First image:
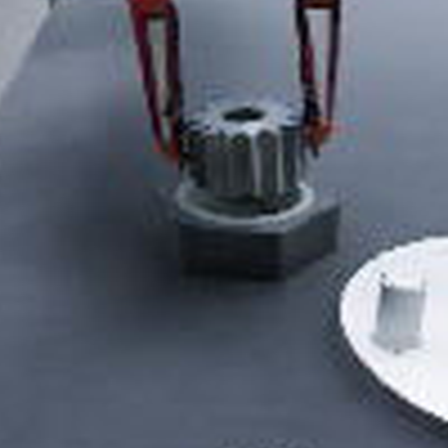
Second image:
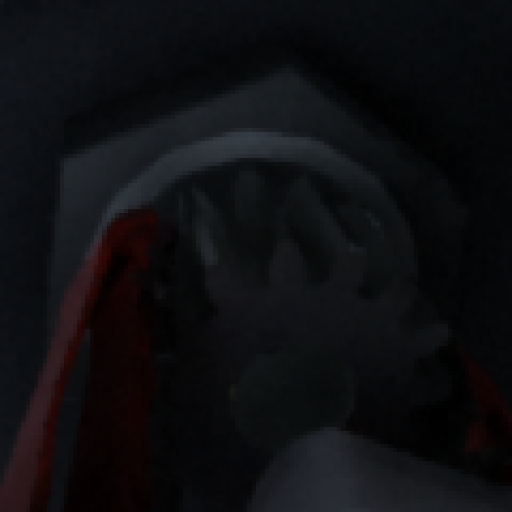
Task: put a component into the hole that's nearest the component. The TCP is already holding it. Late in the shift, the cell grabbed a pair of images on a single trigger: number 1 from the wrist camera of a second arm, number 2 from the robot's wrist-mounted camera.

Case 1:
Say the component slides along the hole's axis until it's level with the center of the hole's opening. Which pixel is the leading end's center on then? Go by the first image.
x=249, y=195

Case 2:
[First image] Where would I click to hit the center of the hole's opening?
x=244, y=193

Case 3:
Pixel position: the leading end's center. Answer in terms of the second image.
x=254, y=309

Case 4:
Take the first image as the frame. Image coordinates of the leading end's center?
x=249, y=175

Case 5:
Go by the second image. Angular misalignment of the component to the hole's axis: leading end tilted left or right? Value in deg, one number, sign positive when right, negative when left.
-3

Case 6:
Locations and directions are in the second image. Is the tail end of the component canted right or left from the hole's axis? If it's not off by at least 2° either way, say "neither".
Right

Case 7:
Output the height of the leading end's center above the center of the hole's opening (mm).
8.8 mm

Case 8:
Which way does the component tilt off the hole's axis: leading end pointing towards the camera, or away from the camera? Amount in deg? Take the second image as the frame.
Towards, 3°

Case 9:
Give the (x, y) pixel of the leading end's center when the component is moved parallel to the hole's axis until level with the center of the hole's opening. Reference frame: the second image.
x=247, y=284

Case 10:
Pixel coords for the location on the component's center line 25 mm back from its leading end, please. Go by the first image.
x=244, y=116

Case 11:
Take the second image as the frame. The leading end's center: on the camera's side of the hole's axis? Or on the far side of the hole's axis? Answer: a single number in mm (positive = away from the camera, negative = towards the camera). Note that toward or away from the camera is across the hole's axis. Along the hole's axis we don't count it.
-2.2

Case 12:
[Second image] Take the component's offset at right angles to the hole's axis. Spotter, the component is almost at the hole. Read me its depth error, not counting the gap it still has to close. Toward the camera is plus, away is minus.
+2.2 mm

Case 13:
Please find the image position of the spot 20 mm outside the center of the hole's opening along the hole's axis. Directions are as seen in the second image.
x=270, y=357

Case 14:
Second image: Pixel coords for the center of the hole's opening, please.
x=252, y=296
